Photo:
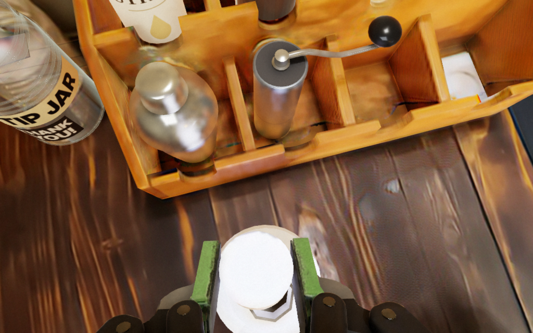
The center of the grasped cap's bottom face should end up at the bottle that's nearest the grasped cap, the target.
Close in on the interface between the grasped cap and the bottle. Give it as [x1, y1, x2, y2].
[180, 153, 360, 333]
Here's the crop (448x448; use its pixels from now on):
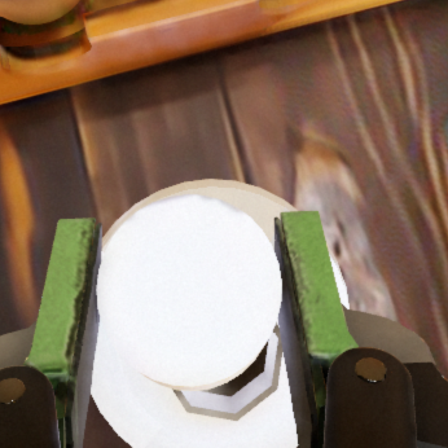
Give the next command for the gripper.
Swing the grasped cap's rear end 13° down in the image, pivoting on its leading end. Move the grasped cap 6.5 mm right and 11.8 mm down in the image. Then guide it straight on.
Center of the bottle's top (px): x=221, y=352
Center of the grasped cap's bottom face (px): x=191, y=300
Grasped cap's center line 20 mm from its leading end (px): x=189, y=283
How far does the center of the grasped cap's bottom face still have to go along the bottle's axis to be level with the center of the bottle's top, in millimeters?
Can't tell exactly from nearly end-on: about 8 to 27 mm. A side view would settle it.
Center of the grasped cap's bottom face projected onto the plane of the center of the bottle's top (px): x=191, y=294
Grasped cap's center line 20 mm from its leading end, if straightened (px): x=192, y=310
